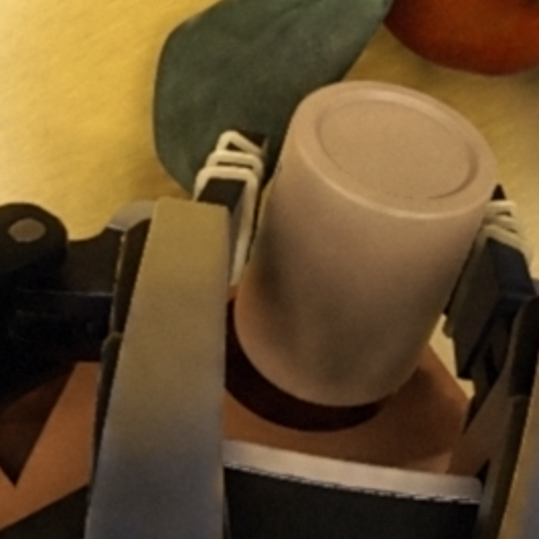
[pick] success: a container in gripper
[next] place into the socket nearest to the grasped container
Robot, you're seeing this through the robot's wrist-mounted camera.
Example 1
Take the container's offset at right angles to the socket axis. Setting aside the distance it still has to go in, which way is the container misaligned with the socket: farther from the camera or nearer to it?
Farther
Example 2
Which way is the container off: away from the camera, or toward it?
away
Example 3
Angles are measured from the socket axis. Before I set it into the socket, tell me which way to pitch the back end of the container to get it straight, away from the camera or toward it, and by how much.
Away from the camera by 9°
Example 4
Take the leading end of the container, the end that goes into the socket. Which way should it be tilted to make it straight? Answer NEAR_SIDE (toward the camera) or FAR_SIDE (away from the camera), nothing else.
NEAR_SIDE
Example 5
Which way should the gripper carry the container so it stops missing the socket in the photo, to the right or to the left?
It should carry it to the left.
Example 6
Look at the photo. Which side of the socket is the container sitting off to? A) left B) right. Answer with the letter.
B
